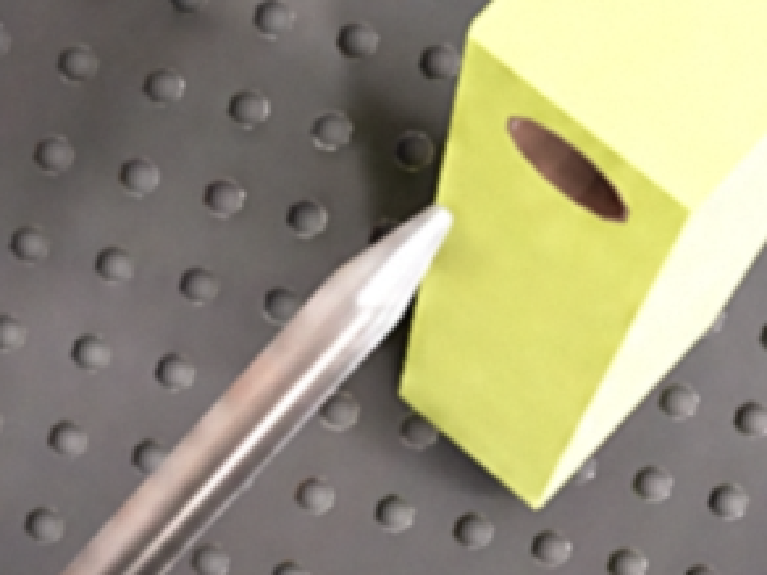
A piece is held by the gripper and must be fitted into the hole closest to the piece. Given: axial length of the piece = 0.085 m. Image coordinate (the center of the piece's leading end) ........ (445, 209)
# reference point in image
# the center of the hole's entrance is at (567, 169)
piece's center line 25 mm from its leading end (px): (172, 508)
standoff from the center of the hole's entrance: 5 mm
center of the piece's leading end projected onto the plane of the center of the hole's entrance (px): (508, 142)
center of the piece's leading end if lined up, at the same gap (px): (503, 238)
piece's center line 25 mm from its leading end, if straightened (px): (163, 515)

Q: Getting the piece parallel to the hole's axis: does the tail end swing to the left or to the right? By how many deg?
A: 0°

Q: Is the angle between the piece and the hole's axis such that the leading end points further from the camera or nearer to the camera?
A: nearer

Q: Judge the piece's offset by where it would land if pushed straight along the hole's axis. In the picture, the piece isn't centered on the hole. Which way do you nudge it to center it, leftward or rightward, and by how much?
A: Rightward, 4 mm

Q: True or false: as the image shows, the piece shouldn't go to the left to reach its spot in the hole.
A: True

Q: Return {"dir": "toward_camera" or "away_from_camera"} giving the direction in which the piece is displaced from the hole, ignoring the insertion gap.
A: {"dir": "away_from_camera"}

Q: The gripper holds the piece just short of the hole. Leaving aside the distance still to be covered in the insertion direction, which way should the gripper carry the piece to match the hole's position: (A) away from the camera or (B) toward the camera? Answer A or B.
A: B
